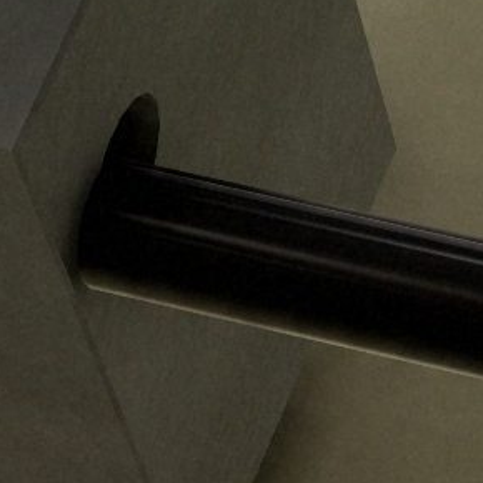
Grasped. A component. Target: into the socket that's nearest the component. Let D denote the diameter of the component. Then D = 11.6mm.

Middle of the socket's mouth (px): (126, 169)
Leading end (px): (104, 222)
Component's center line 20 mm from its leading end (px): (319, 271)
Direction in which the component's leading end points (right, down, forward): [-0.92, -0.20, 0.34]
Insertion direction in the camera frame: [-0.91, -0.27, 0.31]
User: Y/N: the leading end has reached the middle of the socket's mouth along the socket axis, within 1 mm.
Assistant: Yes
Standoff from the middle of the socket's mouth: 1 mm
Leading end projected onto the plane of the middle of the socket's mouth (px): (95, 220)
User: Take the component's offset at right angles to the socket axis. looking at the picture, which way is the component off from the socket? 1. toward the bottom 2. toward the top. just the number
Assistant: 1
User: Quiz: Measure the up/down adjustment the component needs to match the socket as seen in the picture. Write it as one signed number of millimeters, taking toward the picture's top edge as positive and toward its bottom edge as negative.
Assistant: +5 mm
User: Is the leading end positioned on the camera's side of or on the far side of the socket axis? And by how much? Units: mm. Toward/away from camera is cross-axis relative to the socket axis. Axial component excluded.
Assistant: 4 mm to the camera's side
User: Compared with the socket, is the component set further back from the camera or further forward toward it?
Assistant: Further forward
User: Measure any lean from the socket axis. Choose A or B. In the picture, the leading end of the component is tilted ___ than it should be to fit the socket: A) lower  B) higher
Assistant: A
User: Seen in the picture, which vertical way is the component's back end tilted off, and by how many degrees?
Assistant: Up, 4°
